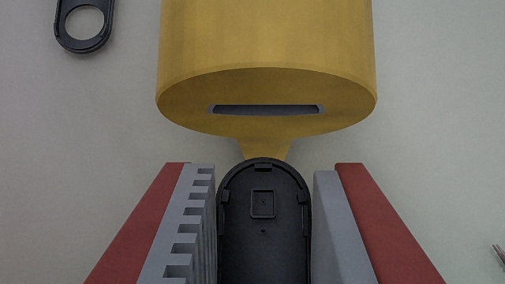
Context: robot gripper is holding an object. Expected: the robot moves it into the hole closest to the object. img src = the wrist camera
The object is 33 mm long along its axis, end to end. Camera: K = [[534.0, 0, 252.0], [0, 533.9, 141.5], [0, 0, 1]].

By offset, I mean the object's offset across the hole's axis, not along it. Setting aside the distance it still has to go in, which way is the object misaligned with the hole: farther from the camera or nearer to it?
Farther
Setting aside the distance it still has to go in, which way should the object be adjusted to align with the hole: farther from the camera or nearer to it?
Nearer
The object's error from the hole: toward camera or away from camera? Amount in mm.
Away from camera, 4.6 mm.
